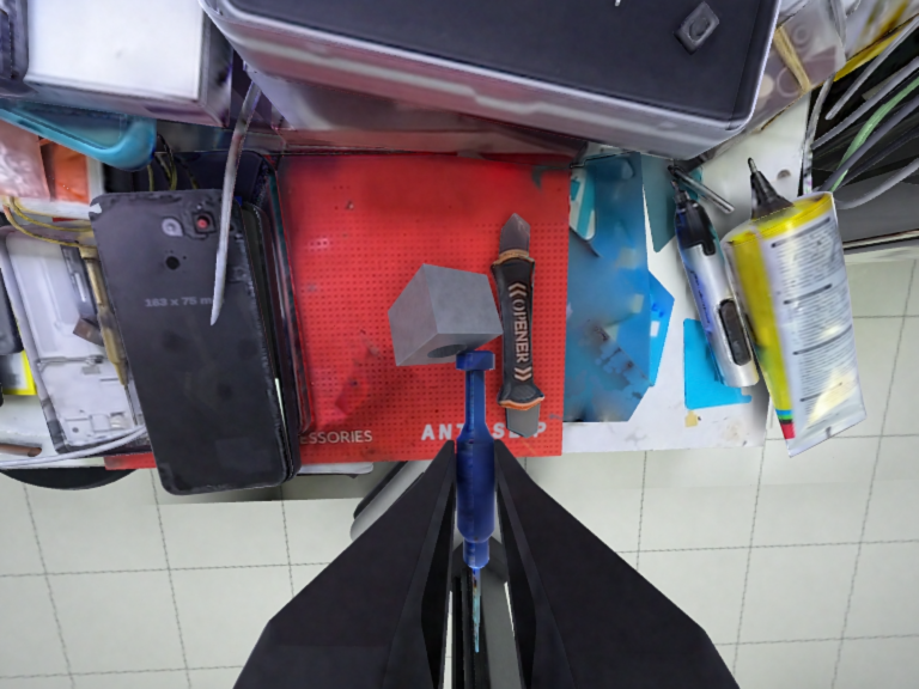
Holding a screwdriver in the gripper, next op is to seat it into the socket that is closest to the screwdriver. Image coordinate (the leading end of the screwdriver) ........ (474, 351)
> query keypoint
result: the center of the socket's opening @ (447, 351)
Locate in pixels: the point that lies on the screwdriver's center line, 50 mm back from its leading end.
(475, 472)
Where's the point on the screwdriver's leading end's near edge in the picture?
(474, 349)
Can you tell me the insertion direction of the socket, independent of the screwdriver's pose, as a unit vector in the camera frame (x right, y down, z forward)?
[-0.22, -0.93, 0.28]
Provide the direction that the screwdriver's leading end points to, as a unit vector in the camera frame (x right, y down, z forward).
[0.00, -1.00, 0.09]
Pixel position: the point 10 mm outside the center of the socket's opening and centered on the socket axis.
(452, 374)
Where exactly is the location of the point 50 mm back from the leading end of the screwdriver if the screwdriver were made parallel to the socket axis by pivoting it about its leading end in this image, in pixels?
(506, 476)
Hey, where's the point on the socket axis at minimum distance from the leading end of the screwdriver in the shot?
(448, 356)
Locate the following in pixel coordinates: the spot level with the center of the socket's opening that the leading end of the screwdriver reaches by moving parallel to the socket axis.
(473, 346)
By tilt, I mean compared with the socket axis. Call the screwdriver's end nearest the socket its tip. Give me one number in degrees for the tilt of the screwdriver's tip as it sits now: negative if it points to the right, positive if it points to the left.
-13°
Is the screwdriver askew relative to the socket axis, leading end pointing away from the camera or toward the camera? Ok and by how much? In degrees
toward, 11°
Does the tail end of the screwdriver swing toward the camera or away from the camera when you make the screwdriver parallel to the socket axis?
toward
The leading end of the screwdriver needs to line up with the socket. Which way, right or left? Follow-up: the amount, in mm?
left, 12 mm
